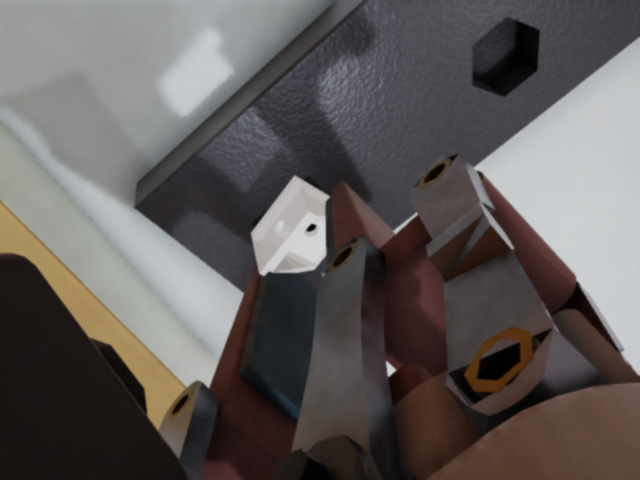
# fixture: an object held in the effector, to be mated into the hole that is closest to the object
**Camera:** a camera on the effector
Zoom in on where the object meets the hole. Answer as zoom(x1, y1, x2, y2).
zoom(200, 80, 400, 280)
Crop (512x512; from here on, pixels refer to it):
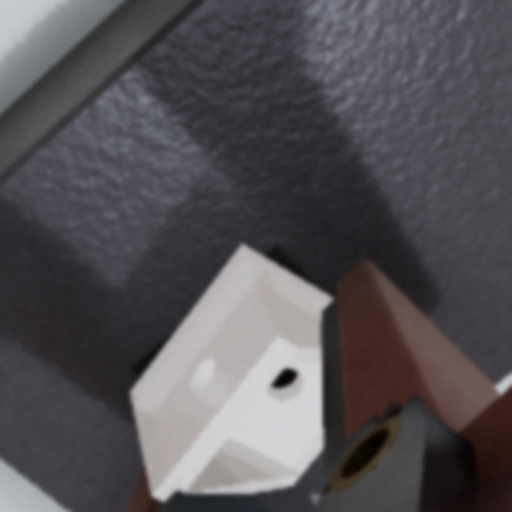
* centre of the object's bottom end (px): (266, 364)
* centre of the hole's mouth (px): (267, 368)
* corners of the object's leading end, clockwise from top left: (242, 243), (399, 337), (287, 473), (129, 392)
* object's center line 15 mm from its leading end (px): (293, 439)
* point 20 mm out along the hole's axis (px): (303, 467)
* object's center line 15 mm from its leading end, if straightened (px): (293, 439)
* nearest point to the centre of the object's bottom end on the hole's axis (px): (274, 389)
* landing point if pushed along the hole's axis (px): (258, 344)
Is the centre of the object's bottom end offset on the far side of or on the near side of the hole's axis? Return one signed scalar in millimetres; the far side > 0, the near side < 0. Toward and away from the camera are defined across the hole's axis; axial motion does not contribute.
-3
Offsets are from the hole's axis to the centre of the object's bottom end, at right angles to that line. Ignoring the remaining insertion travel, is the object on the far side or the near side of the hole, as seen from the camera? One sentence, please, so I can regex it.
It is on the near side.
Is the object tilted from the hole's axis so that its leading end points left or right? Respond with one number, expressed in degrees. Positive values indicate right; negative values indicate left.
0.0
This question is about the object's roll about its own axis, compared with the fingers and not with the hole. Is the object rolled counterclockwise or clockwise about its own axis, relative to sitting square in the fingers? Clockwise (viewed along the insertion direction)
counterclockwise
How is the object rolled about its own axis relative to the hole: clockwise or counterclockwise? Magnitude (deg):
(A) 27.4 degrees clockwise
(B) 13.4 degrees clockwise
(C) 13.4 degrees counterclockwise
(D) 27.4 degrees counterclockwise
C
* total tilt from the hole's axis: 0.3 degrees
